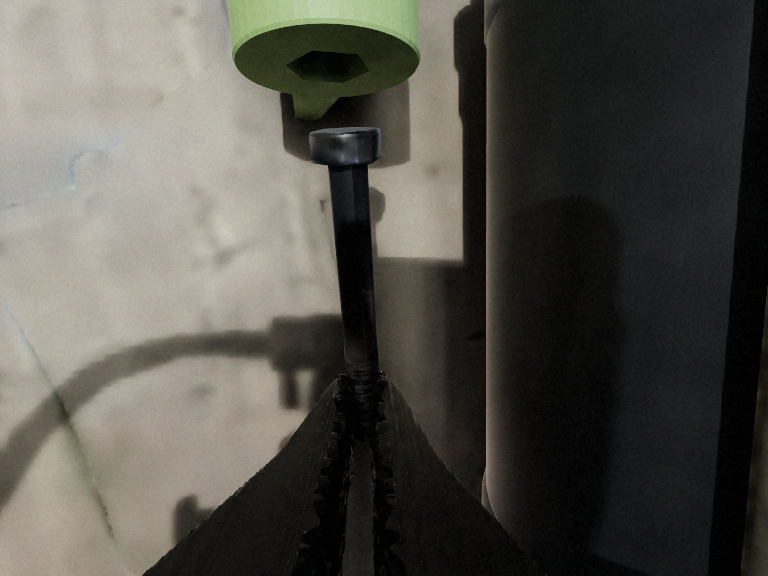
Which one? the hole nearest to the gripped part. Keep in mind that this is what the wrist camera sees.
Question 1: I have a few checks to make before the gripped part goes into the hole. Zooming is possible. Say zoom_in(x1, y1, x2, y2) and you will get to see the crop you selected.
zoom_in(120, 0, 580, 460)
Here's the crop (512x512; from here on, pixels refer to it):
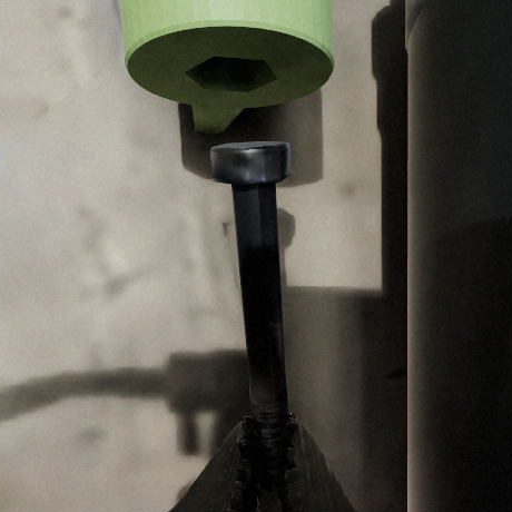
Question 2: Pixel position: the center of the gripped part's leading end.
(250, 144)
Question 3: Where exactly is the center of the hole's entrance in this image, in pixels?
(232, 75)
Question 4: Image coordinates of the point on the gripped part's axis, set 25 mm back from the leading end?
(261, 289)
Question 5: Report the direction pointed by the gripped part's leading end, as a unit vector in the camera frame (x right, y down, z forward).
[-0.04, -0.90, -0.43]
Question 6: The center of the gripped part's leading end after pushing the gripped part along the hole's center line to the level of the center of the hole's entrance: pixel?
(247, 75)
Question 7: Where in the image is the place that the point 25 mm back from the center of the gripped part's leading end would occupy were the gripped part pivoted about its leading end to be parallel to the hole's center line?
(258, 299)
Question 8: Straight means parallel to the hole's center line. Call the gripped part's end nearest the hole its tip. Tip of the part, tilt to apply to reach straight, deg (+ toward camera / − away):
-17.9°
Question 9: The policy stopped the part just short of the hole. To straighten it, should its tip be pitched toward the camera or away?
Its tip should be pitched away from the camera.
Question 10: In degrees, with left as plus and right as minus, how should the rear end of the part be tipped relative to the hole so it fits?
+1.7°
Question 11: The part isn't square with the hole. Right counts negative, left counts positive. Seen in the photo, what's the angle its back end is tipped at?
-1.7°
